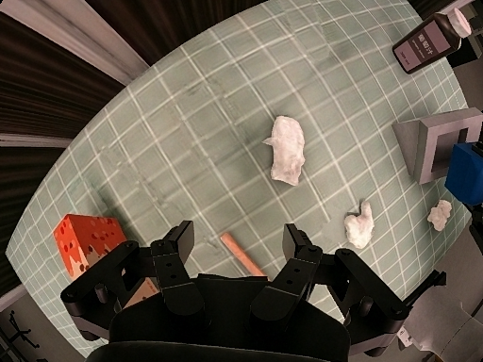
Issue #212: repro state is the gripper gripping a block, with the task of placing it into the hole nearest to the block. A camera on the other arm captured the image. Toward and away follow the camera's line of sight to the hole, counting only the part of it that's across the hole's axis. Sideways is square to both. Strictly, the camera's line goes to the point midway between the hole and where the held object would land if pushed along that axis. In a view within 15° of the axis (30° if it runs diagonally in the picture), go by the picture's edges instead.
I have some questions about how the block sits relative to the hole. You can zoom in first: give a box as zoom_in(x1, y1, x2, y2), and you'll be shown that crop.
zoom_in(383, 120, 483, 220)
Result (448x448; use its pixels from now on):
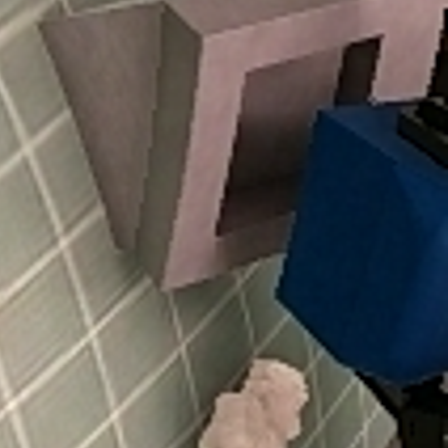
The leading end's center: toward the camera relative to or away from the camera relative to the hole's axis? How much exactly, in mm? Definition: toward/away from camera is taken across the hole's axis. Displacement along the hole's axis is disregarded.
Hard to tell from this view: somewhere between 7 mm toward and 4 mm away. A closer look or another angle would help.
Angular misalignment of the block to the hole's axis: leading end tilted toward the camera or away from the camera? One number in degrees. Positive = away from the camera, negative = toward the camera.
5.4
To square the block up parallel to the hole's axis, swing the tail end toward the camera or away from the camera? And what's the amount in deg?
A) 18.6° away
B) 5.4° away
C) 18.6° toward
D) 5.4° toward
B
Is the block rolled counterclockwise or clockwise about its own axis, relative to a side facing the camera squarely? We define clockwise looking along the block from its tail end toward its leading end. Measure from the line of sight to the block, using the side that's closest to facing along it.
Counterclockwise
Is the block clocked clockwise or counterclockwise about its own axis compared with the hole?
Clockwise
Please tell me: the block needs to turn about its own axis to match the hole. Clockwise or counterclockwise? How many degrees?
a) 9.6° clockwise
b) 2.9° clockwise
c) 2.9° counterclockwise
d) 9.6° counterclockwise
d
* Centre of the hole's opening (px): (301, 138)
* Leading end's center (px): (356, 197)
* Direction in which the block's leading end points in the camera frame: [0.13, -0.51, 0.85]
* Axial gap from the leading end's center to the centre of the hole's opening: 31 mm
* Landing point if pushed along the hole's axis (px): (306, 138)
